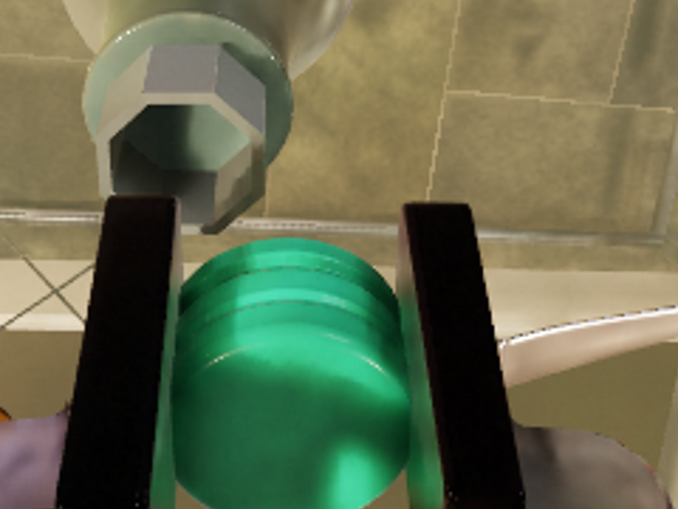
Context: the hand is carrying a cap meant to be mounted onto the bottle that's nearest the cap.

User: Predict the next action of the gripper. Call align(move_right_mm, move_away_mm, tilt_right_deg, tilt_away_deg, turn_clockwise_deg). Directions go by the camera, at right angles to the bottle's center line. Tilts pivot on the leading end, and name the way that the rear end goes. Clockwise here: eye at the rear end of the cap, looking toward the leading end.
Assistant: align(-12.4, -9.6, -1, 0, 0)
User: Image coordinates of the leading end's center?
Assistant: [284, 334]
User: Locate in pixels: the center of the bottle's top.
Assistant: [180, 166]
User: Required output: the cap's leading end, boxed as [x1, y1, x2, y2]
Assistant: [163, 235, 403, 425]
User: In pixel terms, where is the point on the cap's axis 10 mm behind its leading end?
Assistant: [286, 399]
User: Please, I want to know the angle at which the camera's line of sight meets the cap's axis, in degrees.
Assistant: 39
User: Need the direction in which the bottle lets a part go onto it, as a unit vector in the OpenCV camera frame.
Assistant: [-0.03, -0.46, 0.89]
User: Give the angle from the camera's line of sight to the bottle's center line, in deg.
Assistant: 32
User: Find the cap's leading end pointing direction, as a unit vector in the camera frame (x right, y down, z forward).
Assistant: [-0.05, -0.47, 0.88]
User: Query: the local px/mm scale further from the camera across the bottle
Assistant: 7.5
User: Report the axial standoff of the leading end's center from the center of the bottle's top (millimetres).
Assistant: 16.8
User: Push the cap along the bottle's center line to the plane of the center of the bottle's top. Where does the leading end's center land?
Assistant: [284, 242]
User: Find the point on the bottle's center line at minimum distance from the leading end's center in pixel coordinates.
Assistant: [169, 253]
